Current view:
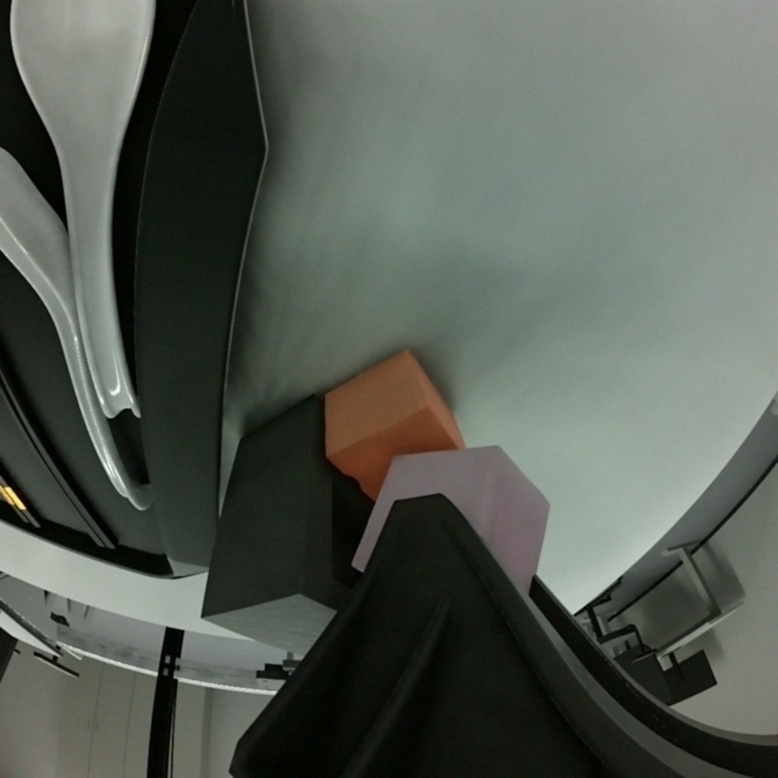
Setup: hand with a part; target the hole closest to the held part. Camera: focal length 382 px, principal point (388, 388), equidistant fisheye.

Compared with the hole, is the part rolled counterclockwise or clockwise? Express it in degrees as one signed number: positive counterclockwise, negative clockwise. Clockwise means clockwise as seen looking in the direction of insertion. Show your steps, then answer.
Across its leading end, its midline runs from (392, 585) to (428, 482)
Matched to the hole, that would run from (392, 585) to (428, 483)
So it's rolled about 1° counterclockwise
So: 1
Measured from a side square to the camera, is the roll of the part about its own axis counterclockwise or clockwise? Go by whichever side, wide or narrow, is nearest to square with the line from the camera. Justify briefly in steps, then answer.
Across its leading end, its midline runs from (392, 585) to (428, 482)
Square to the camera, that would run from (404, 588) to (417, 477)
So it's rolled about 18° clockwise
So: Clockwise
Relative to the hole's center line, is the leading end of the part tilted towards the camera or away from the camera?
Away
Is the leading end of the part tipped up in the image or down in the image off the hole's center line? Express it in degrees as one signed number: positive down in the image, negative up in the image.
-21
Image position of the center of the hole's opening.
(369, 547)
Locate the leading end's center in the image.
(411, 532)
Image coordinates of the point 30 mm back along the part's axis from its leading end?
(501, 539)
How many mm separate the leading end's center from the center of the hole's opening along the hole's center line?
14.7 mm
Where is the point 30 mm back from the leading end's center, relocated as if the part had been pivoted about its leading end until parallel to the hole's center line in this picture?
(504, 490)
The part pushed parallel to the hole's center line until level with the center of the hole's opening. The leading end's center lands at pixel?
(370, 549)
